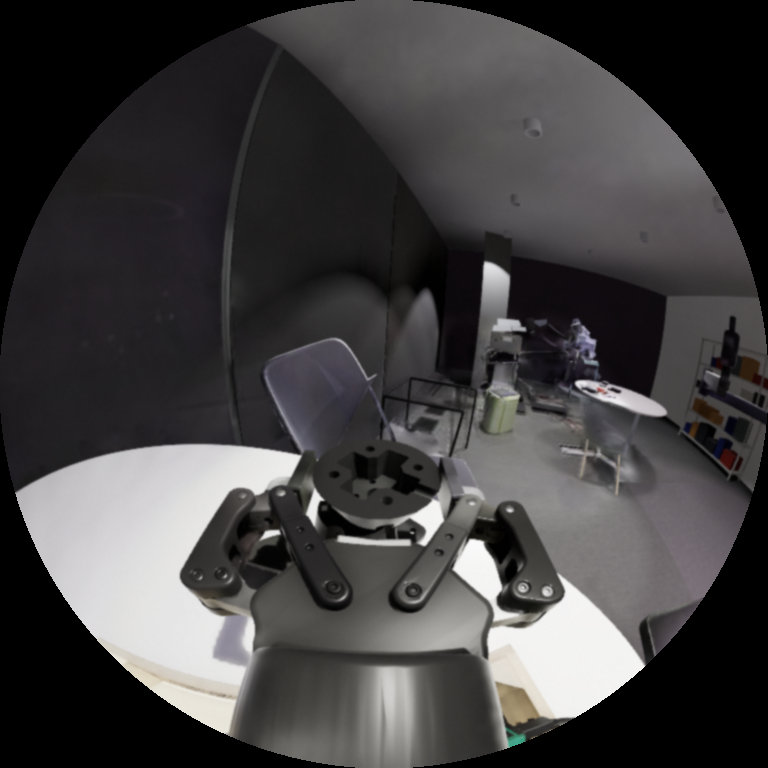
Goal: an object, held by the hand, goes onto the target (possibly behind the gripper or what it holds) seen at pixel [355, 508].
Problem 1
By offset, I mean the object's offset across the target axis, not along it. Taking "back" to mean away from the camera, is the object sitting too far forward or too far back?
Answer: too far back
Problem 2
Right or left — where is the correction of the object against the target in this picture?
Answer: Left
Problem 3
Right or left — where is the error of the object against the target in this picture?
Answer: Right
